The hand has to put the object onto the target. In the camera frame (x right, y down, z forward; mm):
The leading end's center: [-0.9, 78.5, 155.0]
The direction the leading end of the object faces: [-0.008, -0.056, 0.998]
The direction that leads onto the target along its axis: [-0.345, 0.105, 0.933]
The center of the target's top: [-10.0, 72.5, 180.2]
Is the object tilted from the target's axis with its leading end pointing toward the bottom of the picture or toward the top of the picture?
Up
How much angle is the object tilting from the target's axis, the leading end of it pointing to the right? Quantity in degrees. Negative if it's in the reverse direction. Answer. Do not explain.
19.4
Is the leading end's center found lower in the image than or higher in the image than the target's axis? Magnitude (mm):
Lower, 9 mm
